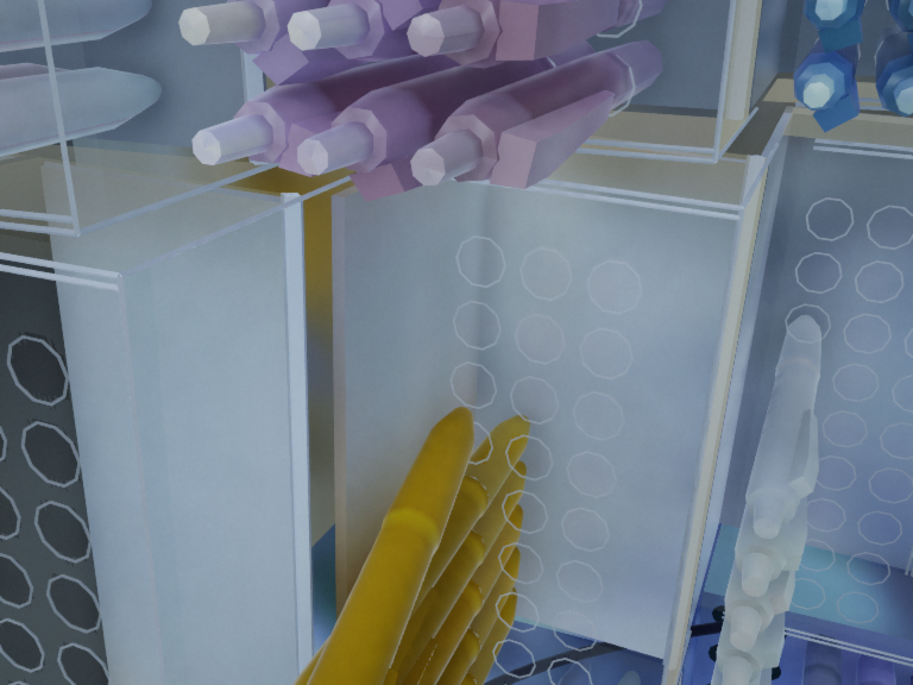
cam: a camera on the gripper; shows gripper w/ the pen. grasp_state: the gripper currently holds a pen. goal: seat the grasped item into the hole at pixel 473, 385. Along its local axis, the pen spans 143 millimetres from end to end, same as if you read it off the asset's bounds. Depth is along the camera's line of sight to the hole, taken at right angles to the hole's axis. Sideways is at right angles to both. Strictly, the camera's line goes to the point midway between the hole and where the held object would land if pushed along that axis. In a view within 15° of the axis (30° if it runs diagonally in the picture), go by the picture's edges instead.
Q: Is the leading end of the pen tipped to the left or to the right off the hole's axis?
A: left
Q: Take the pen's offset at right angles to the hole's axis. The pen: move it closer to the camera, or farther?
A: Closer
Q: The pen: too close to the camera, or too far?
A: Too far
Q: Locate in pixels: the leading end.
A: (464, 410)
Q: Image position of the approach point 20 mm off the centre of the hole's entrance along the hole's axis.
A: (442, 418)
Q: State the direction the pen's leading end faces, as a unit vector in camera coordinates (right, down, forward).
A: [0.22, -0.45, 0.87]
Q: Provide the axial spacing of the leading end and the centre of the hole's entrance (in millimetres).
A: 2.7 mm
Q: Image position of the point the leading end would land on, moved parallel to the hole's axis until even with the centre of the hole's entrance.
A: (468, 406)
